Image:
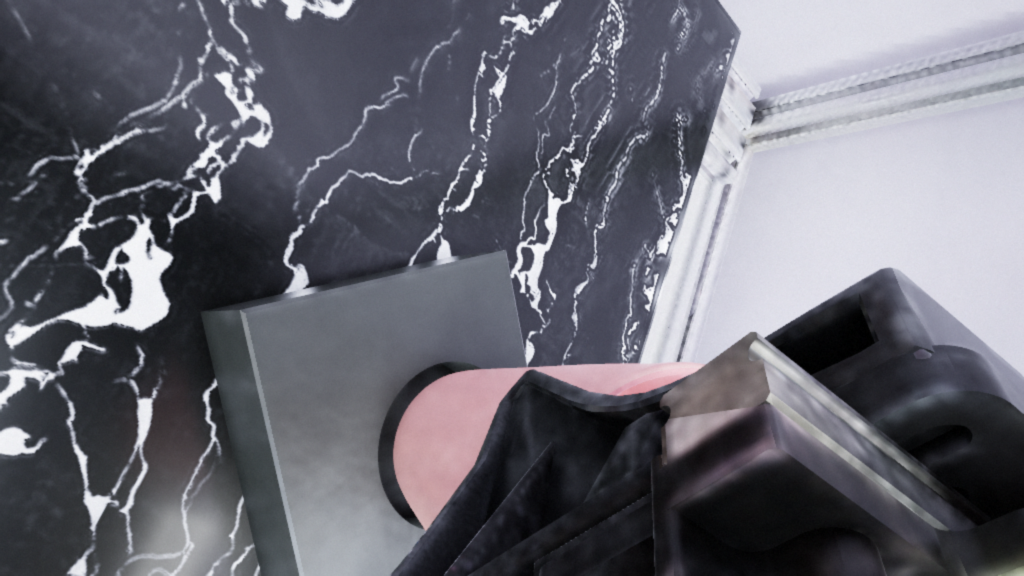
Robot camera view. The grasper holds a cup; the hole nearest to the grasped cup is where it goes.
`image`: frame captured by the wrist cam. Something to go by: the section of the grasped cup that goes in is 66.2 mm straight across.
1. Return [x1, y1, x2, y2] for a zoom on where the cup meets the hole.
[270, 266, 580, 576]
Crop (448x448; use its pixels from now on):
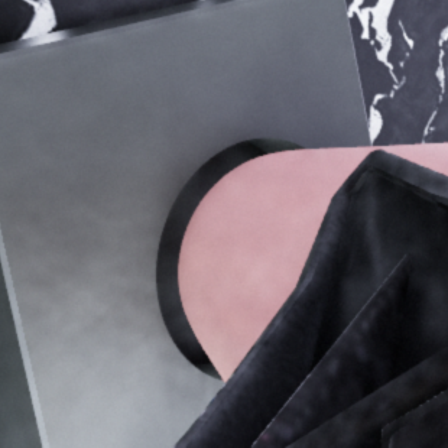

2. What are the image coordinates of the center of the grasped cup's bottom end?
(284, 261)

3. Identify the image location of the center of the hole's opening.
(262, 259)

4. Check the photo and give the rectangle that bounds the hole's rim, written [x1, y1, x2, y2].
[156, 138, 354, 383]

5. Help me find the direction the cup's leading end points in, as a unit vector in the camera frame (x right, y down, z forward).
[-0.43, 0.01, 0.90]

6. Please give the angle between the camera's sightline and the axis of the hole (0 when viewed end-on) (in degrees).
37

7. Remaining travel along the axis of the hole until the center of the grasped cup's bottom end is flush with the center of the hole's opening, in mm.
9.9 mm

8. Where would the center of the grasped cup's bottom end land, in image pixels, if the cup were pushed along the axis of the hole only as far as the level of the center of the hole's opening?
(263, 257)

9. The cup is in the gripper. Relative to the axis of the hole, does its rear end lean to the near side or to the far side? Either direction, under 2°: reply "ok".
Near side

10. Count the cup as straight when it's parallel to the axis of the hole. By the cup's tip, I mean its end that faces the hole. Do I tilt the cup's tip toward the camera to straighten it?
Yes.
